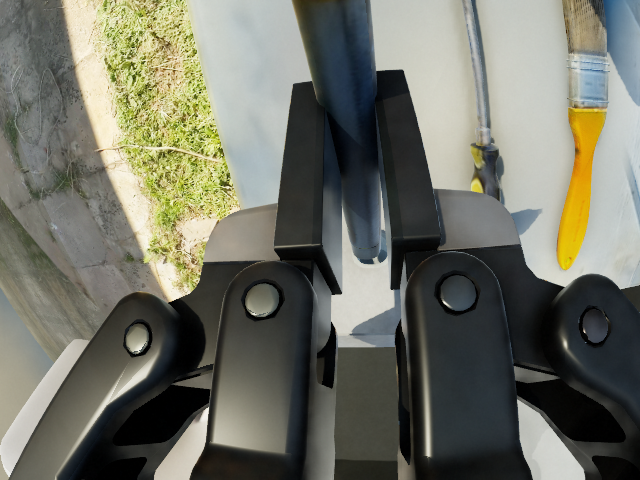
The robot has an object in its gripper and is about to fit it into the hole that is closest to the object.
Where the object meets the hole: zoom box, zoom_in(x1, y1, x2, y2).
zoom_in(290, 170, 410, 290)
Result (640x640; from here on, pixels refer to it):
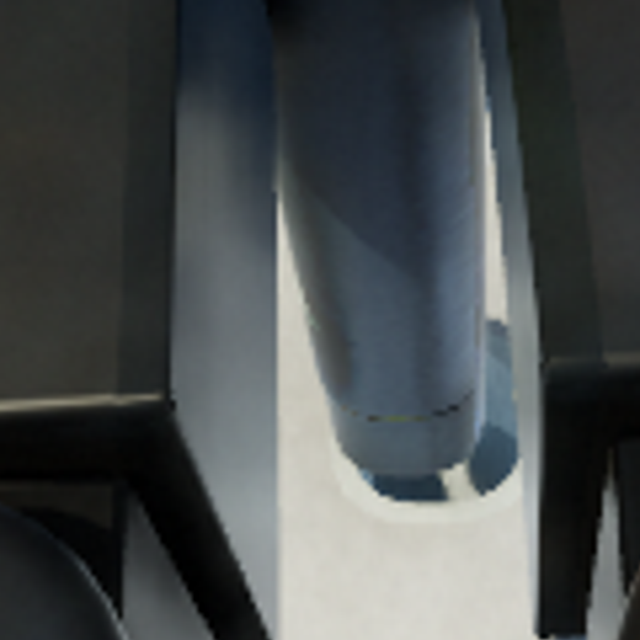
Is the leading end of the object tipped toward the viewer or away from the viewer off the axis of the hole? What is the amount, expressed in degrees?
3° away
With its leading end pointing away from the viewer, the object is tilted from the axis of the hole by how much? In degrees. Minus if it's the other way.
3
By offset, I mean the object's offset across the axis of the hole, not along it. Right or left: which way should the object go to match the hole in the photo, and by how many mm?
Right, 1.8 mm
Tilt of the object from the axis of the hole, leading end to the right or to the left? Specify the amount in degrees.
3° left
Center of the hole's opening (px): (436, 423)
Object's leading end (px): (407, 411)
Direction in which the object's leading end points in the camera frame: [0.17, 0.41, 0.90]
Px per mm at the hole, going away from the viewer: 12.5
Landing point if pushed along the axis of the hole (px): (412, 430)
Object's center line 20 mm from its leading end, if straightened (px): (373, 269)
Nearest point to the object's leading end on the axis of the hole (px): (432, 404)
